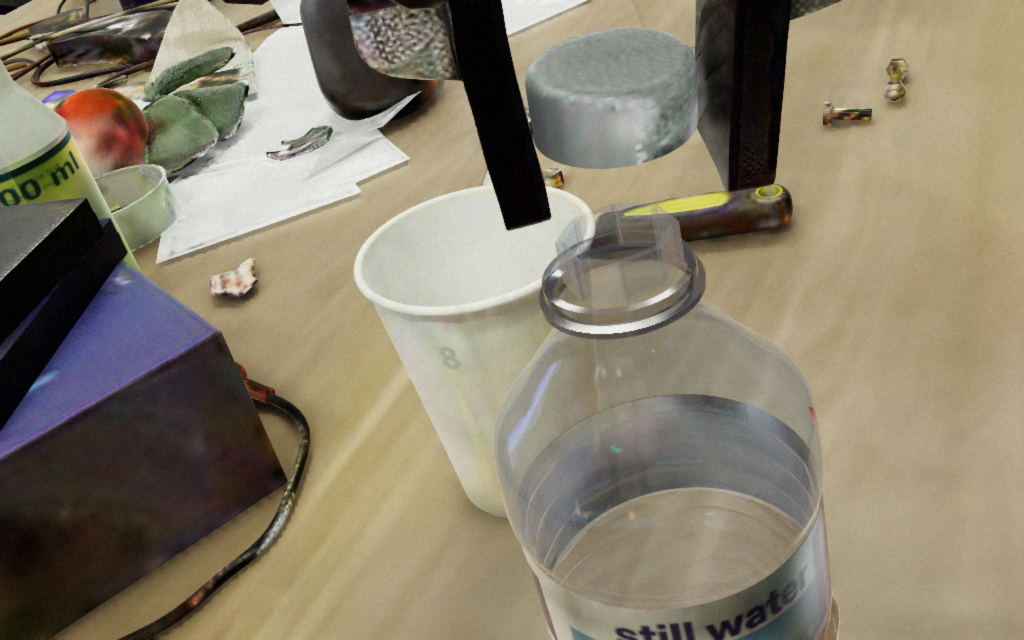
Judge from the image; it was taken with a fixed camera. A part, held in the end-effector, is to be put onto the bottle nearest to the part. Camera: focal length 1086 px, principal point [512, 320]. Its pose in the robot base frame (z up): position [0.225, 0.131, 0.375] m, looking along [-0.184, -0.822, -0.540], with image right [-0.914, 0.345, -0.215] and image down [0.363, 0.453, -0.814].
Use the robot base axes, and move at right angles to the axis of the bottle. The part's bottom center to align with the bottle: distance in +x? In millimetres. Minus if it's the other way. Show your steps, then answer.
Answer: Move right ≈ -3.0 mm, along [-0.94, 0.35, 0.00]
Move away from the camera ≈ 5.8 mm, along [-0.35, -0.94, 0.00]
x: -3.0 × -0.94 + 5.8 × -0.35 = 0.8 mm
So: 0.8
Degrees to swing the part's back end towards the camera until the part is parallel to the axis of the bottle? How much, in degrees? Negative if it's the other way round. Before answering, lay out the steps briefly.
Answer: If it were straight, the part would be seen about 66° from end-on
It's seen about 62° from end-on
Its back end leans 66 - 62 = 4° towards the camera, so its bottom points away from the camera
So: -4
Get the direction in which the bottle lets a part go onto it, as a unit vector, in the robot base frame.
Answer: [0.00, 0.00, -1.00]
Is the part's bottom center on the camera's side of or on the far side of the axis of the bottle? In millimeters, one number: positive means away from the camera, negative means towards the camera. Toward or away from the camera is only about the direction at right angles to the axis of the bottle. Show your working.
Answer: Bottom at [614, 126], bottle at [616, 232]
Gap along the axis ≈ 21.9 mm
Pushed straight on, it lands at [636, 246]
Its miss has a component of 17.2 px towards the camera
Scale that way ≈ 2.95 px/mm
Offset = 17.2 / 2.95 = 5.8 mm
So: -5.8
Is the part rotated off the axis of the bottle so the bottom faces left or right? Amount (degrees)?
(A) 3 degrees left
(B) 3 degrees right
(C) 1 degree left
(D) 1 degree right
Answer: A
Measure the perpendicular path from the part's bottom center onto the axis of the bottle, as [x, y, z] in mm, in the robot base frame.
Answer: [0.7, -6.5, 0.0]
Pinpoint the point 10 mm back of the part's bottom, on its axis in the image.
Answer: [607, 66]
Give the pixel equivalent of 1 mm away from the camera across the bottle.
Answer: 2.9
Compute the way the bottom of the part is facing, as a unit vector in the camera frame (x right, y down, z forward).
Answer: [0.17, 0.78, 0.60]
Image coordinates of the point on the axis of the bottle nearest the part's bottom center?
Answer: [593, 115]
